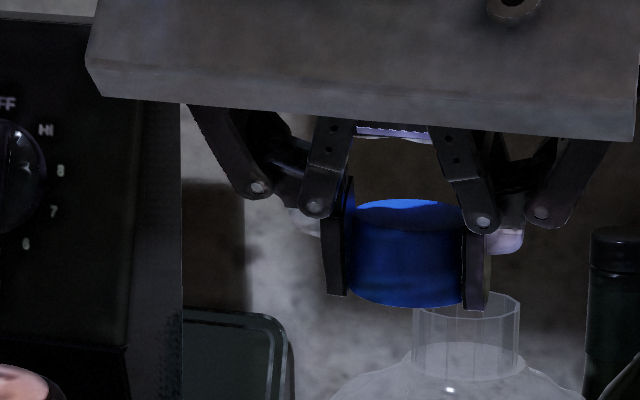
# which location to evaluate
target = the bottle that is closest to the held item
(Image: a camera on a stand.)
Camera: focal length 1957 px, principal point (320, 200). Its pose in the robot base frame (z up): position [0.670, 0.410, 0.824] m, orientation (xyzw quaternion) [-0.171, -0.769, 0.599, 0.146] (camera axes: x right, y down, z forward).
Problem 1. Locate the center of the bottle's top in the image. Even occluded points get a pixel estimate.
(466, 303)
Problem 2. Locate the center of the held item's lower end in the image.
(411, 290)
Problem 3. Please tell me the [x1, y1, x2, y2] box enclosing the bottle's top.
[413, 288, 520, 319]
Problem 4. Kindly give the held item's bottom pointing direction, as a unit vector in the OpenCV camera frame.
[-0.03, 0.97, 0.26]
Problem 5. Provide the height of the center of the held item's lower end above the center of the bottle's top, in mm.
5.3
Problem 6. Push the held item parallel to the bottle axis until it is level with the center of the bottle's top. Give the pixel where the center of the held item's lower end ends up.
(410, 305)
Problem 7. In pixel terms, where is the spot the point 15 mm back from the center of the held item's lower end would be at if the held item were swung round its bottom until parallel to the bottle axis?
(412, 246)
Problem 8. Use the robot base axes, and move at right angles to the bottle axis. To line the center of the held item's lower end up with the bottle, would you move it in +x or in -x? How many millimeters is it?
18.6 mm -x
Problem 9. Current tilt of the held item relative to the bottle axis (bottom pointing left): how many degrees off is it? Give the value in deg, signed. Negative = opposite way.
1
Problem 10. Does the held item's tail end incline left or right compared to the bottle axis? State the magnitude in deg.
1° right
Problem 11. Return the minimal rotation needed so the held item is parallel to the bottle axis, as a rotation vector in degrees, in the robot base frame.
[1, 0, 0]
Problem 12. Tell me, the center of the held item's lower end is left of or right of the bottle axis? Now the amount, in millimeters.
18.8 mm left
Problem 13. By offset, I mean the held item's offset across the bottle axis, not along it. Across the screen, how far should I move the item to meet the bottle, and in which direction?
18.8 mm to the right
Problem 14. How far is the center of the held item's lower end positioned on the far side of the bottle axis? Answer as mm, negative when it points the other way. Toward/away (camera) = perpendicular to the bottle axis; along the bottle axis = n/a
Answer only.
-4.5
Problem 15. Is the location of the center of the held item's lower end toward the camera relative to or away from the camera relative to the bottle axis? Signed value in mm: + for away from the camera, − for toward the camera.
-4.5
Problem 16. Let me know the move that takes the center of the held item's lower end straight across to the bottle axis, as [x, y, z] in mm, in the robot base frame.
[-18.6, 5.5, 0.0]
